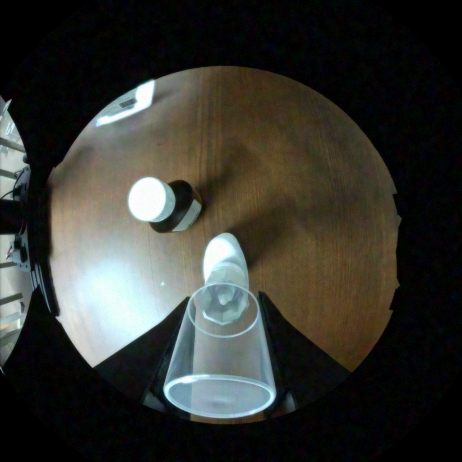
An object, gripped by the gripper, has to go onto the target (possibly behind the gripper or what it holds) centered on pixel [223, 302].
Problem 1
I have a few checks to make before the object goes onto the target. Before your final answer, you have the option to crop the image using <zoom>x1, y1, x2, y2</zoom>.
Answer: <zoom>110, 240, 320, 450</zoom>
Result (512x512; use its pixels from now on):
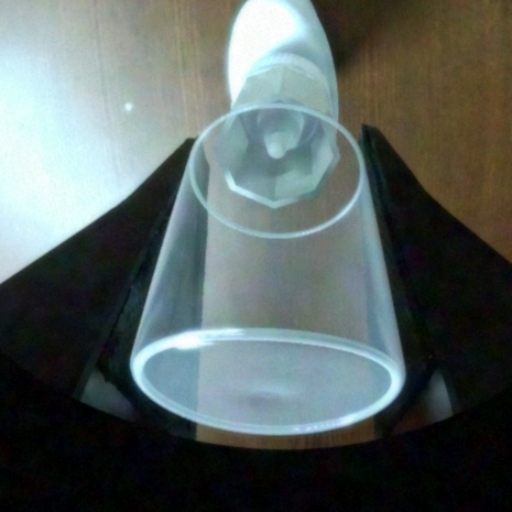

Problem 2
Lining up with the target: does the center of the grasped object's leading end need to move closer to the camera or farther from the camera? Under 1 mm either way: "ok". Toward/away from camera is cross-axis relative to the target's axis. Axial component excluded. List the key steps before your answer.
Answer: Leading end at (276, 176), target at (276, 153)
Gap along the axis ≈ 11.6 mm
Pushed straight on, it lands at (279, 151)
Its miss has a component of 1.9 px closer to the camera
Scale that way ≈ 4.5 px/mm
Offset = 1.9 / 4.5 = 0.4 mm
=> ok

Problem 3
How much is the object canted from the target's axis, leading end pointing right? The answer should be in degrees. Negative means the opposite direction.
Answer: -2

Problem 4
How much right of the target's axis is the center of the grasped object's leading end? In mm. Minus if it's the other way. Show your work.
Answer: Leading end at (276, 176), target at (276, 153)
Gap along the axis ≈ 11.6 mm
Pushed straight on, it lands at (279, 151)
Its miss has a component of 2.8 px right
Scale that way ≈ 5.02 px/mm
Offset = 2.8 / 5.02 = 0.6 mm
=> 0.6

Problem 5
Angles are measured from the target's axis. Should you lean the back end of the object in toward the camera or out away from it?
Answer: toward

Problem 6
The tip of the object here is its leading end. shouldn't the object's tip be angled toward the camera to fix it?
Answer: no

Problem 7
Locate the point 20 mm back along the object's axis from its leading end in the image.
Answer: (272, 261)

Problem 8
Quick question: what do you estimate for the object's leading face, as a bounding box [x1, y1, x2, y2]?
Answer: [189, 102, 364, 236]

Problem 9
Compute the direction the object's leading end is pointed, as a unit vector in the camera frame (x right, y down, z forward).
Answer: [-0.01, -0.24, 0.97]

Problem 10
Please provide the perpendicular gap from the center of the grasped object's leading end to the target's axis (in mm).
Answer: 0.7
